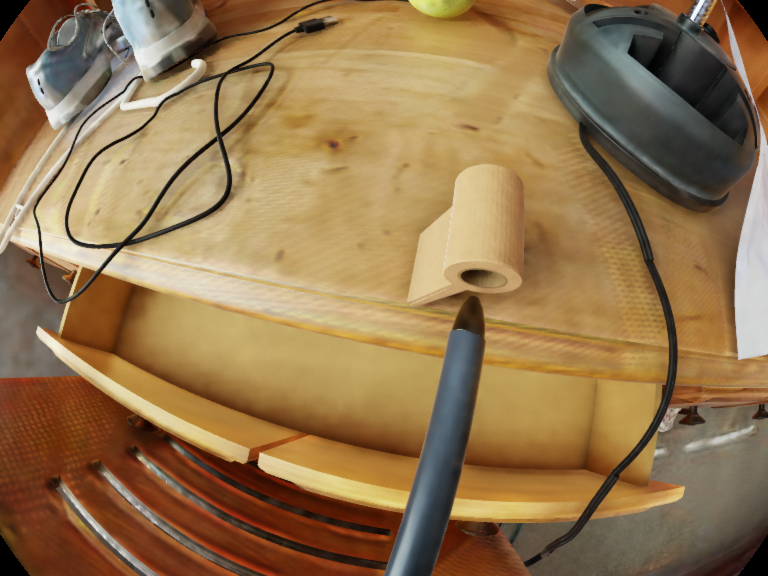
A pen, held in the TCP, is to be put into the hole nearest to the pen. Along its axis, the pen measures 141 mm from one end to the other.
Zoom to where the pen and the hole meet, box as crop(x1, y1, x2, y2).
crop(350, 250, 560, 460)
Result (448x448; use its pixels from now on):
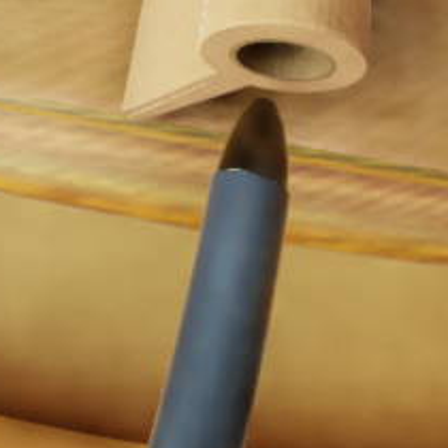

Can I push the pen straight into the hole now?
Not yet. Swing the pen's rear end 13 degrees farther from the camera, pivoting on its leading end. Move the pen 2 mm right and 7 mm closer to the camera. Then guide it straight in.
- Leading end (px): (263,101)
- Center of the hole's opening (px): (282,61)
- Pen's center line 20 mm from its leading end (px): (239,246)
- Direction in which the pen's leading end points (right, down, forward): [0.27, -0.82, 0.50]
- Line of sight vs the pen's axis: 58 degrees
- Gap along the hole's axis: 3 mm
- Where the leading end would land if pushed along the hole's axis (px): (266,79)
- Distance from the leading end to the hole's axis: 7 mm
